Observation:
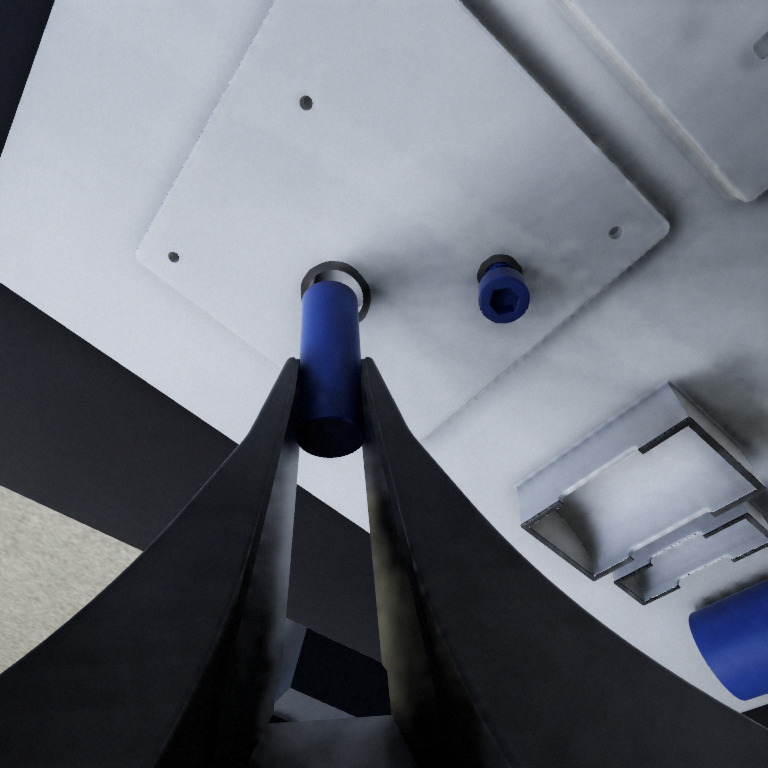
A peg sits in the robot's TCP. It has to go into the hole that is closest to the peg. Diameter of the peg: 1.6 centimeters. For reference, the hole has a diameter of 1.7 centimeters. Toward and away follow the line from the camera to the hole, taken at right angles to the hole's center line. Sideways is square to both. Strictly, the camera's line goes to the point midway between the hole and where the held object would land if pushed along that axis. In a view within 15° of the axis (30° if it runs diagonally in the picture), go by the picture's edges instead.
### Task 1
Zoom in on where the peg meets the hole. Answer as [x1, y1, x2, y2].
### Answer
[130, 230, 400, 500]
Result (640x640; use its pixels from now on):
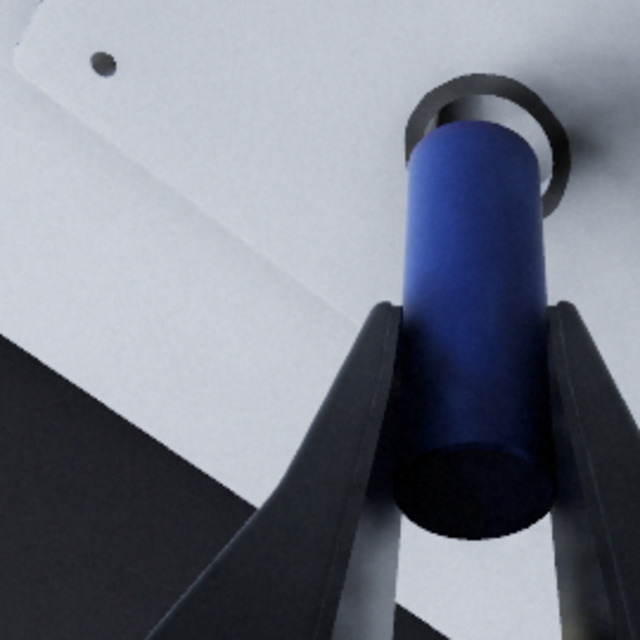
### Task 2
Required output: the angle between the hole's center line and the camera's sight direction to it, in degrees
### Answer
26°
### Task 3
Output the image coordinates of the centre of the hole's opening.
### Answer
[487, 158]
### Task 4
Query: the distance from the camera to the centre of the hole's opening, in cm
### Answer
16.4 cm
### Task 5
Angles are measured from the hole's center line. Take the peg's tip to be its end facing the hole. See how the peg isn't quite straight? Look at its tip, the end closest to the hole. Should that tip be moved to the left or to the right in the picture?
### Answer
Right
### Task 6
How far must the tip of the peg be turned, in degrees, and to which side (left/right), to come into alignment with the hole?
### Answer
18 degrees, right
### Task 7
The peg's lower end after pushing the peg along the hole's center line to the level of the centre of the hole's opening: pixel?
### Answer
[487, 147]
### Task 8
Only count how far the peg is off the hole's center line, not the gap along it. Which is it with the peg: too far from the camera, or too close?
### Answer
Too close to the camera, 1 mm.
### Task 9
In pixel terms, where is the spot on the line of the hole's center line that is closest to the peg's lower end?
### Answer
[474, 182]
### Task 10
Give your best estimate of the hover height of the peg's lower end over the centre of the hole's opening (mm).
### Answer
8 mm
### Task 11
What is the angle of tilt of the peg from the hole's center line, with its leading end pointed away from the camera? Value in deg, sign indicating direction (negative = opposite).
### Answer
-9
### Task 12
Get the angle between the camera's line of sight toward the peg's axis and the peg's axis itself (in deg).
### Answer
40°
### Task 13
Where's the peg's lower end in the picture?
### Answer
[474, 170]
